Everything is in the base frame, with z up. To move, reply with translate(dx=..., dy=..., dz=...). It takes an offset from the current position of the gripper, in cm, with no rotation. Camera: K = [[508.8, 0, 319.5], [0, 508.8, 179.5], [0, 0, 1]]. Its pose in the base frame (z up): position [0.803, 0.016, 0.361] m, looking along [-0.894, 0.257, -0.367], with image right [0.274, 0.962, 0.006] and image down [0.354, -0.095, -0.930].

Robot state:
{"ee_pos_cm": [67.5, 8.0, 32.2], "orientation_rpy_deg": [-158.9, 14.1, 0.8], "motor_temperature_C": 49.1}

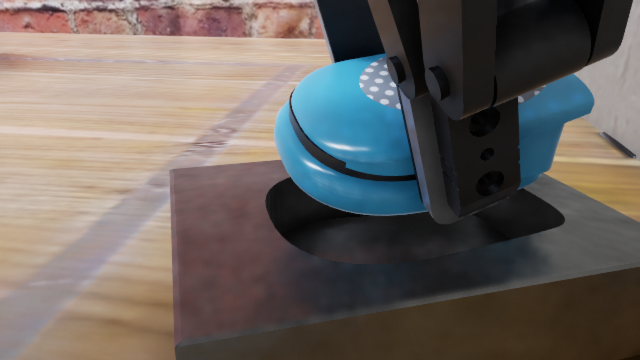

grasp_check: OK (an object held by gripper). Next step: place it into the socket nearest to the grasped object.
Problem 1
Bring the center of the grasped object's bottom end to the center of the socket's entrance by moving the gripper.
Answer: translate(dx=1.2, dy=-0.4, dz=-1.0)
